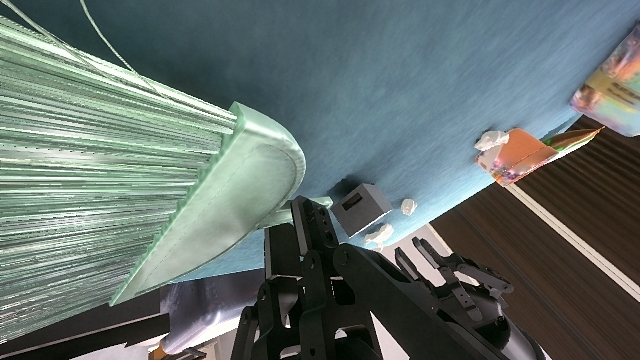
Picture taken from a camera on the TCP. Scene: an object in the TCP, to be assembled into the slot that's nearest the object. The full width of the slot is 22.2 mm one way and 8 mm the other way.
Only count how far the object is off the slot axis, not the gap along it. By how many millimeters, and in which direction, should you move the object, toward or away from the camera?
15.0 mm toward the camera
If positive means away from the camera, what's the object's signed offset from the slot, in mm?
+15.0 mm
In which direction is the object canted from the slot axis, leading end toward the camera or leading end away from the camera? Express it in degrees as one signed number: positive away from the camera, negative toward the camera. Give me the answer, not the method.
-3.2
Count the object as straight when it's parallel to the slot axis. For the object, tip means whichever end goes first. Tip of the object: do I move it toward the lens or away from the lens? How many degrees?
Away from the lens, 3.2°
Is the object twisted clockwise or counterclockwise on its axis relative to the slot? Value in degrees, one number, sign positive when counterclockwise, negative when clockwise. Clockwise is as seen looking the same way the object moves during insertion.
-1.3
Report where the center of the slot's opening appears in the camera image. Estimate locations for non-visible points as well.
(351, 201)
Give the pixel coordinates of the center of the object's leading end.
(327, 204)
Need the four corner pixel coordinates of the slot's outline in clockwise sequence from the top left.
(341, 204), (358, 191), (363, 198), (345, 211)
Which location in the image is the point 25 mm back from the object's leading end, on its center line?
(312, 207)
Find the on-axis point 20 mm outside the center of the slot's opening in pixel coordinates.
(344, 202)
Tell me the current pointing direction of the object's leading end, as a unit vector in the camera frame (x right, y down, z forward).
[0.51, 0.02, 0.86]
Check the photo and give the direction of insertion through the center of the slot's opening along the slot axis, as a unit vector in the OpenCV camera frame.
[0.47, 0.05, 0.88]
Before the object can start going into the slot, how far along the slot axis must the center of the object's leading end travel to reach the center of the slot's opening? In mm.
Can't tell exactly at this size: probably 20 to 41 mm. A closer look would help.
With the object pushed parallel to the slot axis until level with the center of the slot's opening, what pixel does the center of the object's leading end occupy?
(338, 203)
